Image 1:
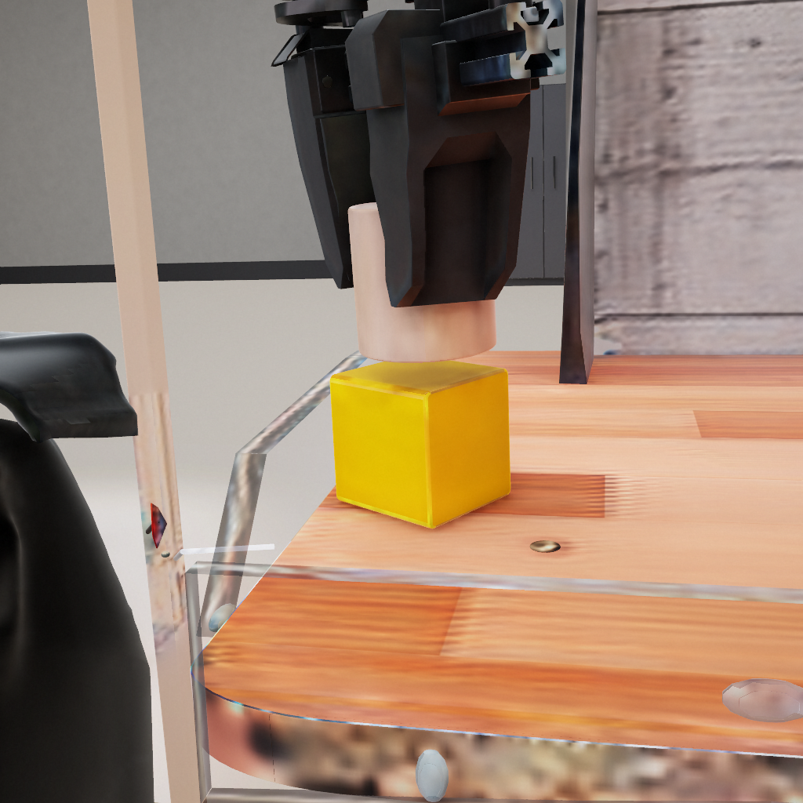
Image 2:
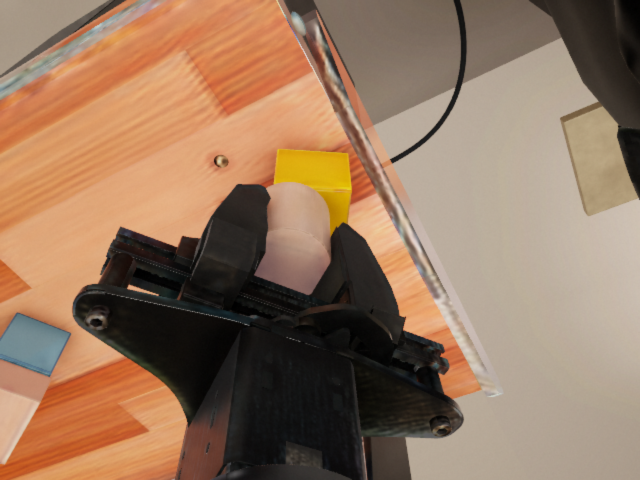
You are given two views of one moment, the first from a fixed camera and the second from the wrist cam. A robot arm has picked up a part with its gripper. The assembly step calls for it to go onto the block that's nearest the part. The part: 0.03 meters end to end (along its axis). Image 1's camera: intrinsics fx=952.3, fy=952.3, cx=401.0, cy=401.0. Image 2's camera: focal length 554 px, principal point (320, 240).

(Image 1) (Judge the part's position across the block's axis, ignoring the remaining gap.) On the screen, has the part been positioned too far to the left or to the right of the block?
It has been positioned too far to the right.
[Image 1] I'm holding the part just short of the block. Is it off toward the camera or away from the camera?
It's off toward the camera.
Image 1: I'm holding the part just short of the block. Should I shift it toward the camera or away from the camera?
I should shift it away from the camera.
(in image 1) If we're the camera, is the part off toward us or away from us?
toward us
